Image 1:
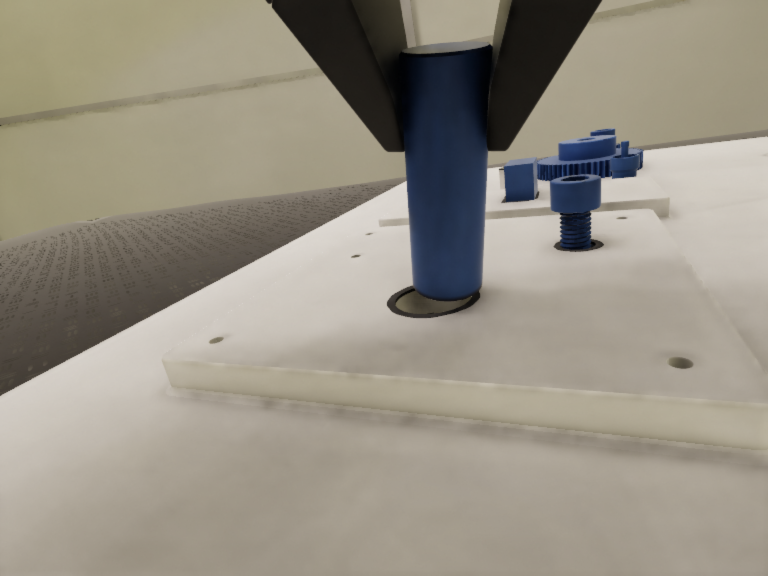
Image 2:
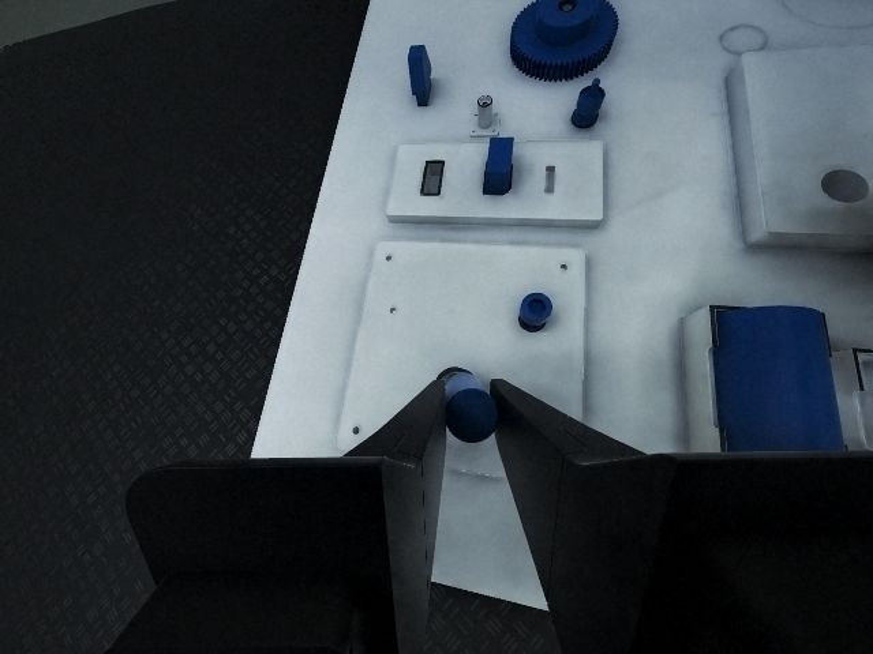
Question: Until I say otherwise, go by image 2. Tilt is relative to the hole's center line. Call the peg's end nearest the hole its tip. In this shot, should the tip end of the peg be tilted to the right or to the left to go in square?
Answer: It should be tilted to the right.
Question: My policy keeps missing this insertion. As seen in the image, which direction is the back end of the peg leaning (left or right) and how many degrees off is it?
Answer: Right, 7 degrees
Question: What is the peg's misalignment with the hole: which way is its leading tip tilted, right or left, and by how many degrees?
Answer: Left, 7 degrees
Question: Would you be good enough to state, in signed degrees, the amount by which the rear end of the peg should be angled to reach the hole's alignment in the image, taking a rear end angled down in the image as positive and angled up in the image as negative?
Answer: -12°
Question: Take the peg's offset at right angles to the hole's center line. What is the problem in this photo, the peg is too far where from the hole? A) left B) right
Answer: B
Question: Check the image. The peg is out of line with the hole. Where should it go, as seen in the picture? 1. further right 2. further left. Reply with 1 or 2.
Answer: 2
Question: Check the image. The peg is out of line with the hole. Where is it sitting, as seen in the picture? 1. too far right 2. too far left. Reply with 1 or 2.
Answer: 1
